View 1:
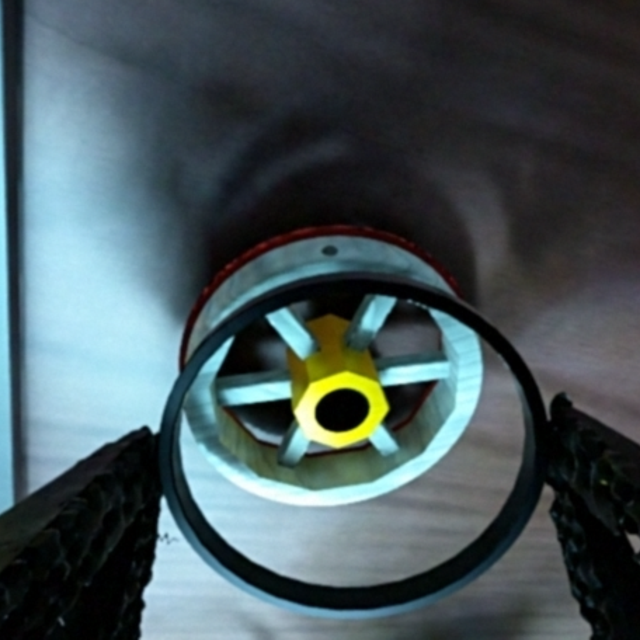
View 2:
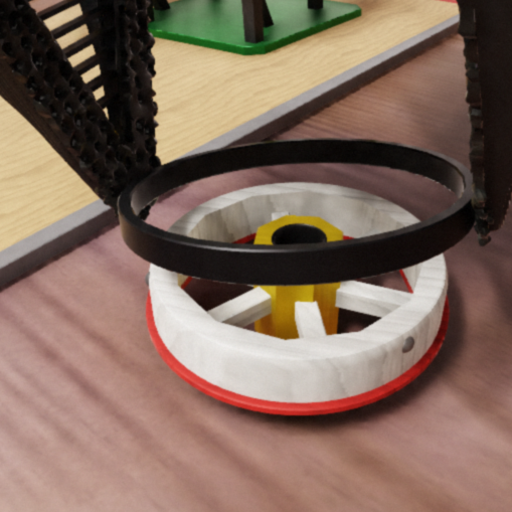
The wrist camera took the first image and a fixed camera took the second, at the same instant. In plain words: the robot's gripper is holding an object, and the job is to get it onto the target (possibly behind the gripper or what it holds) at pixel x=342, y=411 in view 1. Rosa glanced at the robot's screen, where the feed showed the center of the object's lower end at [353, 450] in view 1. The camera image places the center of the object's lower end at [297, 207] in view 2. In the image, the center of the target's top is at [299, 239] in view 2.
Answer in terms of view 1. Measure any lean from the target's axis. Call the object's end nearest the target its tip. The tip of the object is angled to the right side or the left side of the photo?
It is angled to the right side.
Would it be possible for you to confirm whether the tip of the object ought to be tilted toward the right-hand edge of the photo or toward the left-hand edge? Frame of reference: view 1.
It ought to be tilted toward the left-hand edge.
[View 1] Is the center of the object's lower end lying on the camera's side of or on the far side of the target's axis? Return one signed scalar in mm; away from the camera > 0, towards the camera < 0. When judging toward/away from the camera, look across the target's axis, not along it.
2.2
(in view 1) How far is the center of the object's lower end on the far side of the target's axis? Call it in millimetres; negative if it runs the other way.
2.2
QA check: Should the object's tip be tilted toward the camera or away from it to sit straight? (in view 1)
The tip should be tilted 11° toward the camera.
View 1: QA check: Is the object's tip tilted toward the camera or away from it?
The tip is tilted 11° away from the camera.
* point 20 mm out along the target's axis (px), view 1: [361, 485]
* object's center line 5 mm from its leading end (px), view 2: [296, 184]
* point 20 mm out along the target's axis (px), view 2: [299, 155]
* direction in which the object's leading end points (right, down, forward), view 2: [0.12, 0.95, 0.30]
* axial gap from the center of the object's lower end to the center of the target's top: 9.2 mm
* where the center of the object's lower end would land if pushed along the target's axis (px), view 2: [297, 245]
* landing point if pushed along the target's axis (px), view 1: [345, 419]
